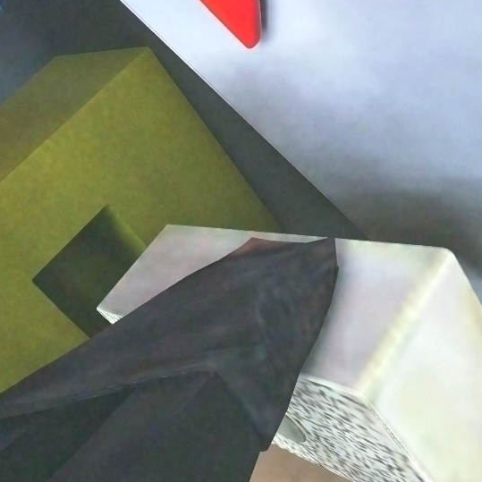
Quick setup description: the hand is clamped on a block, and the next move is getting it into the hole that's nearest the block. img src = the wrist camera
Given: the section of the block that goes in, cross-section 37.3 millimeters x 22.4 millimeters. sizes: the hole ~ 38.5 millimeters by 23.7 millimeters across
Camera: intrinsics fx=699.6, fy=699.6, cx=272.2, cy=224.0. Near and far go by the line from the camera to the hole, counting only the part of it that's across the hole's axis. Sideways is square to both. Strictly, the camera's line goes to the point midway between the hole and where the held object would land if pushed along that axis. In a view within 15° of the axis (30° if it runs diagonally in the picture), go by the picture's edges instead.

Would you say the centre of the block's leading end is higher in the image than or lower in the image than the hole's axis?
Higher
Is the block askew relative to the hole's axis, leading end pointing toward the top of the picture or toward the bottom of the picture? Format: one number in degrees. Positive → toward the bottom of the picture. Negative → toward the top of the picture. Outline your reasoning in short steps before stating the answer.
Leading end at (188,321)
50 mm back along its center line: (356,368)
If it were straight, that would be at (355,406)
The difference has a component of 34.0 px toward the top of the picture
At about 6.66 px/mm, that's 34.0 / 6.66 = 5.1 mm
Its rear end leans asin(5.1 / 50) = 6° that way, so its leading end points toward the bottom of the picture
So: +6
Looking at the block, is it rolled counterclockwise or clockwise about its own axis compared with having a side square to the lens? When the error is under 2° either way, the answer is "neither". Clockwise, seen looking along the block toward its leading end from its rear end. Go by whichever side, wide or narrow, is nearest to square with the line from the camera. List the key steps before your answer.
Across its leading end, its midline runs from (155,364) to (219,281)
Square to the camera, that would run from (173,374) to (203,270)
So it's rolled about 25° clockwise
So: Clockwise
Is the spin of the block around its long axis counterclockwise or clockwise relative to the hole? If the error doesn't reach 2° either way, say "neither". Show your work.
Across its leading end, its midline runs from (155,364) to (219,281)
Matched to the hole, that would run from (154,364) to (220,281)
So it's rolled about 1° counterclockwise
So: neither
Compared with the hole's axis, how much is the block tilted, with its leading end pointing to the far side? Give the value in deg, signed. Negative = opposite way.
+4
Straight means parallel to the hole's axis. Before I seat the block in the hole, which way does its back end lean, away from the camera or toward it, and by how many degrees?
Toward the camera, by 4 degrees.
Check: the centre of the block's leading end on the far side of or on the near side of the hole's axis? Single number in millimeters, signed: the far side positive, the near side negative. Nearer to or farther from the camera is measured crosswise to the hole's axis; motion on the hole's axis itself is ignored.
+3.1
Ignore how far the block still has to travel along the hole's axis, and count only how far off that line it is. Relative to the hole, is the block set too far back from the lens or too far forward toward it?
Too far back from the lens, 3.1 mm.
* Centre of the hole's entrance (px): (124,297)
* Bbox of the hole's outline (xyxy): [29, 203, 204, 385]
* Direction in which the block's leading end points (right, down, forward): [-0.60, -0.03, 0.80]
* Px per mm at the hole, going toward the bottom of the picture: 4.4
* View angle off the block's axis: 32°
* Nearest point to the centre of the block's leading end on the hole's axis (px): (173,323)
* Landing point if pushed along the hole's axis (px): (138,296)
